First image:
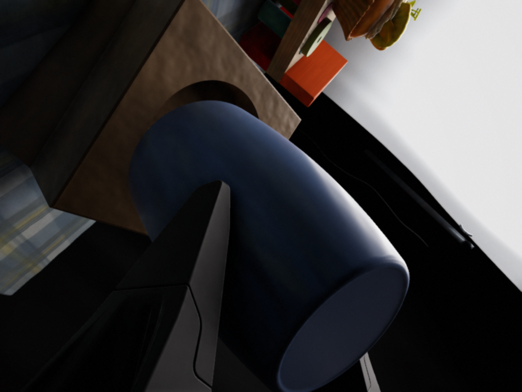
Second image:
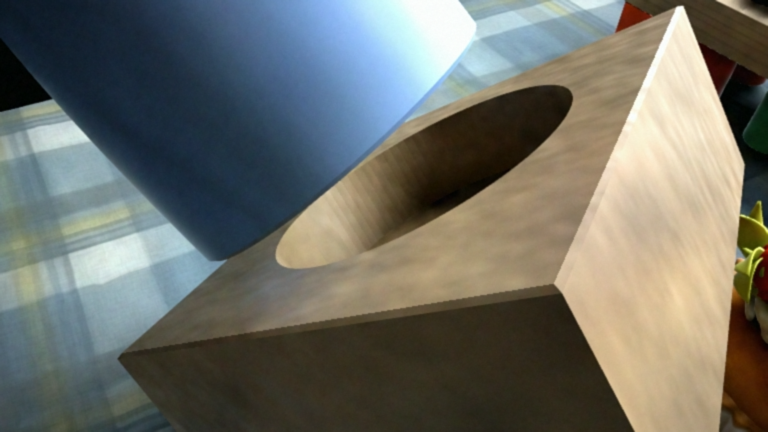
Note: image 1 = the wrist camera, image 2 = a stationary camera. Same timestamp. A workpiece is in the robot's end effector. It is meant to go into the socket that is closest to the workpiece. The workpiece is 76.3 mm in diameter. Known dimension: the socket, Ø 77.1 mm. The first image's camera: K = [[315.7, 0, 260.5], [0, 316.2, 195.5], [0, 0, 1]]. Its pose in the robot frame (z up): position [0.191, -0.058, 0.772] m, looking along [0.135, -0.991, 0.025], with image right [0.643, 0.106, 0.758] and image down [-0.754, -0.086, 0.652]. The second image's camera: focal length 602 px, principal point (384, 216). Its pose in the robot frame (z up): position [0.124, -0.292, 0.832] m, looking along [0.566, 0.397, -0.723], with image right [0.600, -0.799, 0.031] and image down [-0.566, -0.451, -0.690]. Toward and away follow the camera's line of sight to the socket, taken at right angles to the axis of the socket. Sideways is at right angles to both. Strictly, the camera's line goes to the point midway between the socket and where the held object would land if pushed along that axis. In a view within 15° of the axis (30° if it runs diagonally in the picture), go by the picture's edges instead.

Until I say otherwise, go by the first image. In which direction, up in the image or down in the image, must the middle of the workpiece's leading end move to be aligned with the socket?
up
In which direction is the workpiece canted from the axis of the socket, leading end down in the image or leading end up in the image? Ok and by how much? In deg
up, 7°
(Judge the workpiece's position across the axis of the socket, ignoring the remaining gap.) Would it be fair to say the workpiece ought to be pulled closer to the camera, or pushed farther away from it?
pushed
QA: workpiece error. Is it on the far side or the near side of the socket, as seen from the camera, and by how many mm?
Near side, 5.9 mm
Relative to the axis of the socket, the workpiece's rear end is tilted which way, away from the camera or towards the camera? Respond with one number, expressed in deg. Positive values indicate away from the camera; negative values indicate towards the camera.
-8
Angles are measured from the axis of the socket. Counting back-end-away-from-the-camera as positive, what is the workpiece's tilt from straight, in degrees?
-8 degrees
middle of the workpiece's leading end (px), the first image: (205, 173)
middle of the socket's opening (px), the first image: (208, 151)
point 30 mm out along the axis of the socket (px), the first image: (240, 171)
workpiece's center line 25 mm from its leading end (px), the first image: (225, 196)
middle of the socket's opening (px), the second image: (415, 169)
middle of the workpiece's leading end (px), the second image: (339, 141)
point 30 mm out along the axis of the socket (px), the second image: (350, 55)
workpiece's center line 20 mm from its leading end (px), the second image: (278, 71)
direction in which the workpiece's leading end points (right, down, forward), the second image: [0.64, 0.72, 0.27]
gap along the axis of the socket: 15.4 mm
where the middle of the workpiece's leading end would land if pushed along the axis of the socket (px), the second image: (374, 198)
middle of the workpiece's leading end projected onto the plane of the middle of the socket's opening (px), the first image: (190, 163)
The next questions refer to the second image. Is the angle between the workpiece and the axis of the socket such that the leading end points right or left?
right
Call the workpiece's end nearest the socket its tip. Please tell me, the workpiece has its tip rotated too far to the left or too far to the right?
Too far to the right.
